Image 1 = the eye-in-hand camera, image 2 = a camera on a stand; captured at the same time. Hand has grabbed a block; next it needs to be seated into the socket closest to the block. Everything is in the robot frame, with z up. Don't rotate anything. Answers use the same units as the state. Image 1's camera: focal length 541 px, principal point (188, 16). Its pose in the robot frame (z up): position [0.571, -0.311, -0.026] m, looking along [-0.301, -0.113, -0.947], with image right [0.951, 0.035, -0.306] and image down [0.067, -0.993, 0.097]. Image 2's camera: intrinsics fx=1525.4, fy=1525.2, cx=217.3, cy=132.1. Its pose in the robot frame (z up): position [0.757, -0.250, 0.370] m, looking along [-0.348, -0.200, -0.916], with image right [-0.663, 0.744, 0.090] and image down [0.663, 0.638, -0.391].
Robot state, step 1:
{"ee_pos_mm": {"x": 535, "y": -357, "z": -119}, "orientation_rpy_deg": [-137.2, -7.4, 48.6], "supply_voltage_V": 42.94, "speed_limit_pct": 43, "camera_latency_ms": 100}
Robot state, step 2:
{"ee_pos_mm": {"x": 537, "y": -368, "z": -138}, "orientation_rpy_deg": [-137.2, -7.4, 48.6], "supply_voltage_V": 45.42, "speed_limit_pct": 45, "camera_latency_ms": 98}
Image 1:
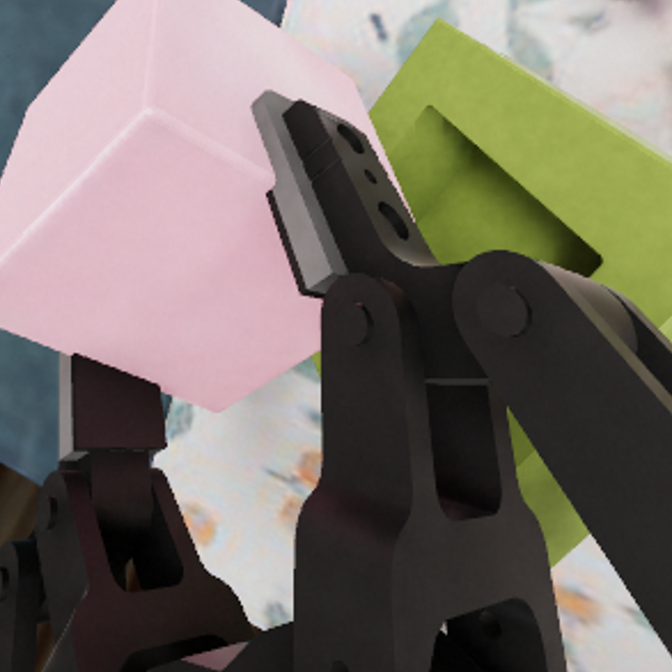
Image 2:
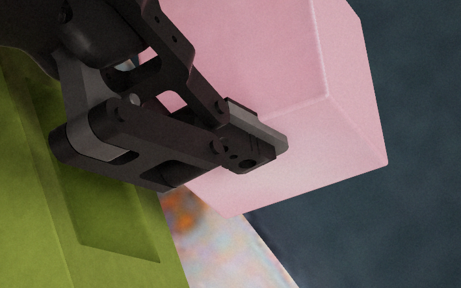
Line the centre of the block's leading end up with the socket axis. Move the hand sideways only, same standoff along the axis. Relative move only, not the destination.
{"x": 5, "y": 5, "z": 3}
